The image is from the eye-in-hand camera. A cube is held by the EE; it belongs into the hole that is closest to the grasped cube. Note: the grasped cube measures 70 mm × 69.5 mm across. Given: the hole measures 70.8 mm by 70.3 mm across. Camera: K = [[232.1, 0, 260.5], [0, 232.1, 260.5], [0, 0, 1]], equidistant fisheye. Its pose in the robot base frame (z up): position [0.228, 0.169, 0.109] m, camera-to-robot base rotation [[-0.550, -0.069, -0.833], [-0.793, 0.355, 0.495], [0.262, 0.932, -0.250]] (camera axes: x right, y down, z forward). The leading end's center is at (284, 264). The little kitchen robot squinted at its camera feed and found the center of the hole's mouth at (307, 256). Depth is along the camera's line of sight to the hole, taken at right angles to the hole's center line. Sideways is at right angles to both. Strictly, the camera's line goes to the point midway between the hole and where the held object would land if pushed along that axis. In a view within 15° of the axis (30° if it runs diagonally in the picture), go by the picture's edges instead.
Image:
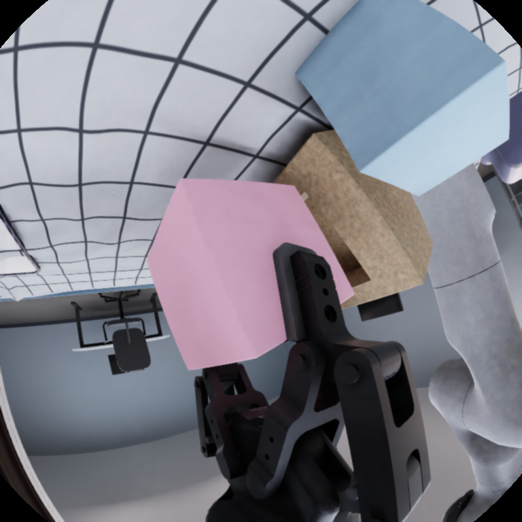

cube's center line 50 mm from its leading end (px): (217, 283)
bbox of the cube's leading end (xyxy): [235, 185, 355, 328]
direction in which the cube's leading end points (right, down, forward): [0.72, -0.17, 0.68]
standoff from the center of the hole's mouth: 27.5 mm
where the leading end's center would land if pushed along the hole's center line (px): (308, 244)
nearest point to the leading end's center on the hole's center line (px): (284, 277)
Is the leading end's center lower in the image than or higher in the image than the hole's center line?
higher
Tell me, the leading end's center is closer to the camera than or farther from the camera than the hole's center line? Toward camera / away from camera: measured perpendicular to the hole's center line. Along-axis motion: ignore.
closer
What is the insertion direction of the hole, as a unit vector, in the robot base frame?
[-0.78, -0.44, -0.44]
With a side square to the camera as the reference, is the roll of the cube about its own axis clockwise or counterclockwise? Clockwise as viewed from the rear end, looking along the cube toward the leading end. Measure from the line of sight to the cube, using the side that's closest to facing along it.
counterclockwise
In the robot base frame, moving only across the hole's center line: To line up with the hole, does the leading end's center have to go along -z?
no
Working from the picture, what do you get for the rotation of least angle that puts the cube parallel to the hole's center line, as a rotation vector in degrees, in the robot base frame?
[4, -18, 11]
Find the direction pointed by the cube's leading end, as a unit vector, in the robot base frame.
[-0.95, -0.29, -0.14]
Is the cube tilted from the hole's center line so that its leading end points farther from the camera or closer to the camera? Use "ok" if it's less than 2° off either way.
farther
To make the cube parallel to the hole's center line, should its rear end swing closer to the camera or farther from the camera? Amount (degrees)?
farther, 14°
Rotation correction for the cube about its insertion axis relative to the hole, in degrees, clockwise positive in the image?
+2
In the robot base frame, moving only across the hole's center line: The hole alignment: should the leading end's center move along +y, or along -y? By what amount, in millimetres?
+y, 5.9 mm
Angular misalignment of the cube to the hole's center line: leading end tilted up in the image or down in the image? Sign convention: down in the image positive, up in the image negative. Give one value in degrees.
16
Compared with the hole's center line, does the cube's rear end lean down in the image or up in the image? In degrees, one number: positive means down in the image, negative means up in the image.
-16
